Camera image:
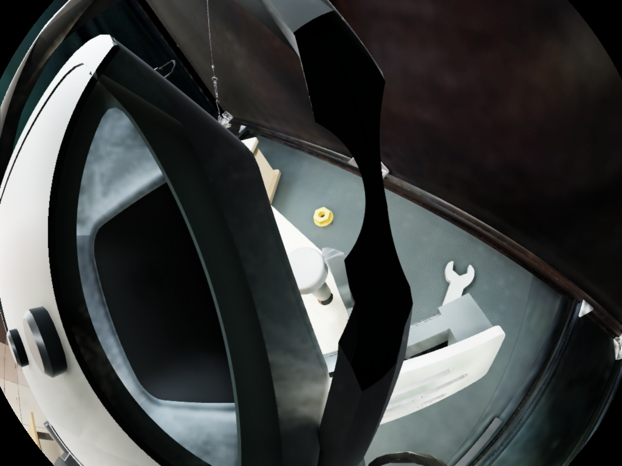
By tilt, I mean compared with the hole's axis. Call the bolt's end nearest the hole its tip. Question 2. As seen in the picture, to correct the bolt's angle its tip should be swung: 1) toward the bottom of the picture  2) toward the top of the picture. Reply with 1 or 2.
2
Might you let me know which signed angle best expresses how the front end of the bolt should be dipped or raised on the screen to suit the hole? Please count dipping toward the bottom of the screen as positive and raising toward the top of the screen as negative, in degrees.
-4.7°
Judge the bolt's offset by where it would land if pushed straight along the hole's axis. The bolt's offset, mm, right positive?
3 mm
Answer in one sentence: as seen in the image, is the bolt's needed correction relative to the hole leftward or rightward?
Its needed correction is leftward.
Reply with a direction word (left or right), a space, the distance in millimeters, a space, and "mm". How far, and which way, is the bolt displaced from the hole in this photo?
right 3 mm
